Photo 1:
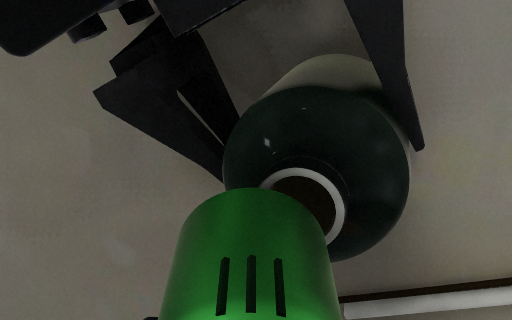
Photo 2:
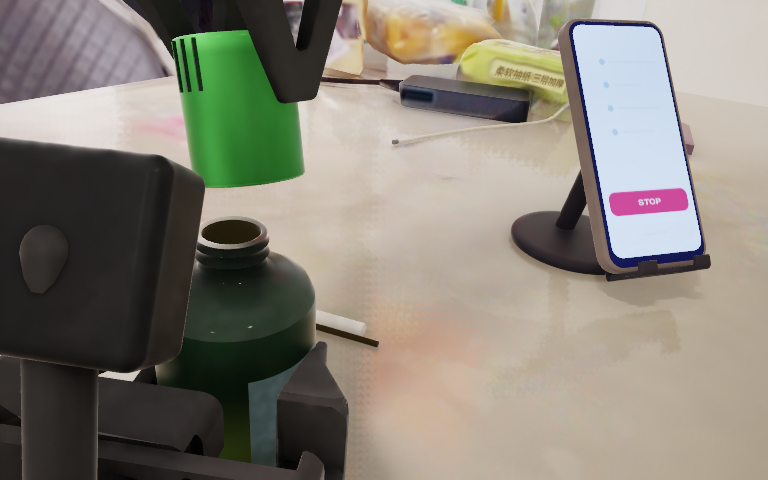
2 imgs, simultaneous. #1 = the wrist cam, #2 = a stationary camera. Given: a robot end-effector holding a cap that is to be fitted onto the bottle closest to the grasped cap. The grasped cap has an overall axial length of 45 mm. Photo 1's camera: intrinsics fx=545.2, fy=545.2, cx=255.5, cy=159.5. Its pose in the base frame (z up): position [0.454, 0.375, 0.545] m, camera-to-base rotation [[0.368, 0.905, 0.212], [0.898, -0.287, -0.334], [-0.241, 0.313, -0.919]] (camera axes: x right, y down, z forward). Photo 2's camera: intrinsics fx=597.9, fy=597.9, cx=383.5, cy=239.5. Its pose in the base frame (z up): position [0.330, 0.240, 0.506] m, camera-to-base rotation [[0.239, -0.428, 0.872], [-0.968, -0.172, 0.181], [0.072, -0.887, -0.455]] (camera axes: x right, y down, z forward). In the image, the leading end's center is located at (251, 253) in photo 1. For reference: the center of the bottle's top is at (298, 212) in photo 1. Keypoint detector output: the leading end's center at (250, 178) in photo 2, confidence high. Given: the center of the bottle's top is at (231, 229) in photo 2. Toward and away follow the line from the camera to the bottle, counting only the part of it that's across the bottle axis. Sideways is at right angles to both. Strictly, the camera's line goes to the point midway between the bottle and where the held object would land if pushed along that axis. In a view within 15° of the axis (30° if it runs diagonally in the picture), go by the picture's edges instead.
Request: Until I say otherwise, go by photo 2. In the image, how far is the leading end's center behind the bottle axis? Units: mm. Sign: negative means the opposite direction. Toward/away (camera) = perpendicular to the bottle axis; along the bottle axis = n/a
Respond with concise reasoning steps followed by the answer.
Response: Photo 2: leading end at (250, 178), bottle at (231, 229)
Photo 1: leading end at (251, 253), bottle at (298, 212)
Let g be the gap along the axis, d the offset away from photo 2's camera, and s the offset to the right in photo 2
s ≈ 7.1 mm
In photo 2 it looks 17.0 mm out along the axis: 0.9 g + 0.44 d - 0.01 s = 17.0
In photo 1 it looks -6.5 mm across the axis (right is positive): 0.93 d - 0.37 s = -6.5
Solving: g = 21.0 mm, d = -4.2 mm
Answer: -4.2
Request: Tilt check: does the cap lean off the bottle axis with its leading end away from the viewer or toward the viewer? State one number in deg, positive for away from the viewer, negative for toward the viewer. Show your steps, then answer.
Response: If it were straight, the cap would be seen about 68° from end-on
It's seen about 82° from end-on
Its rear end leans 82 - 68 = 14° away from the viewer, so its leading end points toward the viewer
Answer: -14
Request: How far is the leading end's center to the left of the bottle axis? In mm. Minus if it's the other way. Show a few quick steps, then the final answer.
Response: Leading end at (250, 178), bottle at (231, 229)
Gap along the axis ≈ 21.1 mm
Pushed straight on, it lands at (252, 234)
Its miss has a component of 20.8 px to the right
Scale that way ≈ 2.92 px/mm
Offset = 20.8 / 2.92 = 7.1 mm
Answer: -7.1
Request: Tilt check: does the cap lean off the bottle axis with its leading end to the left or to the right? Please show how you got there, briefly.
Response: Leading end at (250, 178)
30 mm back along its center line: (238, 85)
If it were straight, that would be at (247, 87)
The difference has a component of 8.9 px to the left
At about 3.25 px/mm, that's 8.9 / 3.25 = 2.7 mm
Its rear end leans asin(2.7 / 30) = 5° that way, so its leading end points to the right
Answer: Right
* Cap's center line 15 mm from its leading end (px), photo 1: (250, 292)
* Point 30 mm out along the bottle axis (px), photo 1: (275, 265)
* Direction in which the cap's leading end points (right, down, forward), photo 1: [0.00, -0.40, 0.91]
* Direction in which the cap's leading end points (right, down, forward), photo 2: [0.07, 0.96, 0.26]
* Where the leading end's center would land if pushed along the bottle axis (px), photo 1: (270, 218)
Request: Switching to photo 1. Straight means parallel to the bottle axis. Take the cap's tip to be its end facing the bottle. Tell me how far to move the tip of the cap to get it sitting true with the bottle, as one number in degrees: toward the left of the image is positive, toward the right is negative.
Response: -15°
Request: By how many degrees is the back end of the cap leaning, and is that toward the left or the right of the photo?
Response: 15°, toward the right.
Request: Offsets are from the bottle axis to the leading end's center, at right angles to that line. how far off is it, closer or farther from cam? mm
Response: farther, 5.4 mm
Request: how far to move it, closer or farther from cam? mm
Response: closer, 5.4 mm
